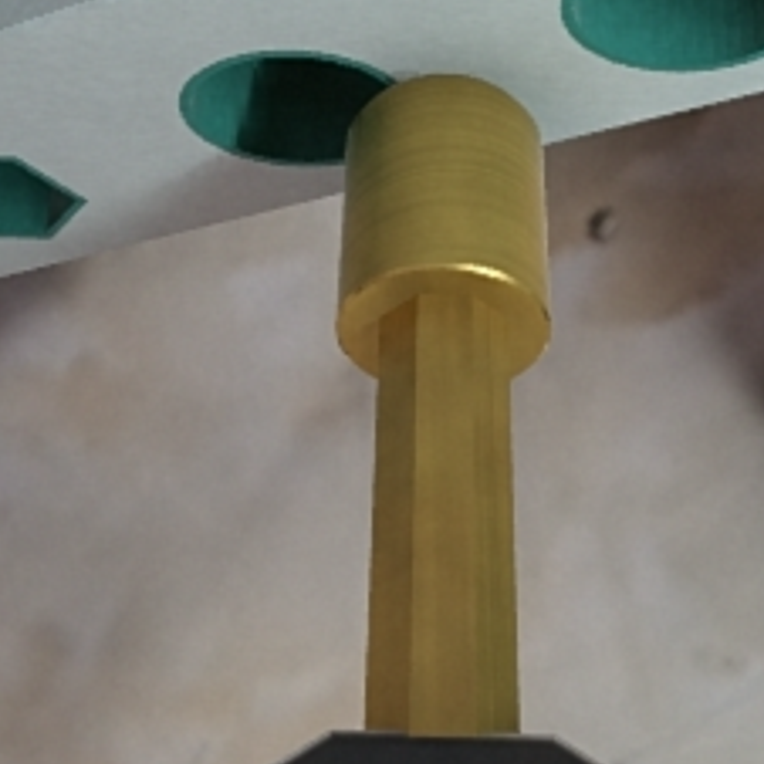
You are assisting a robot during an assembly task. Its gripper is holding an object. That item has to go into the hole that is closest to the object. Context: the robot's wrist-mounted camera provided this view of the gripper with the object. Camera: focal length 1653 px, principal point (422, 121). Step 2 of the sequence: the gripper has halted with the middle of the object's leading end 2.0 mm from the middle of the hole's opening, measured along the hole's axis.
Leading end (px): (444, 131)
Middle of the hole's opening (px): (298, 112)
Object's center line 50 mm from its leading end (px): (441, 672)
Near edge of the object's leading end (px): (450, 64)
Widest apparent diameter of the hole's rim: 215 px
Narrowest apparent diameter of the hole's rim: 105 px
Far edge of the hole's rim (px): (300, 161)
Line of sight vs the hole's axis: 61°
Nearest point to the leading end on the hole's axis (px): (297, 132)
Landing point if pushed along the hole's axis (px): (444, 112)
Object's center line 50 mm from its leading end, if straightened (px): (439, 731)
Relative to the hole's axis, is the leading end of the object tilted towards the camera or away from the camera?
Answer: Away
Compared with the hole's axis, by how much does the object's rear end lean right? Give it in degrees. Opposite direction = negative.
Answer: -1
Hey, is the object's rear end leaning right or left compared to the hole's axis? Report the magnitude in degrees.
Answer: Left, 1°
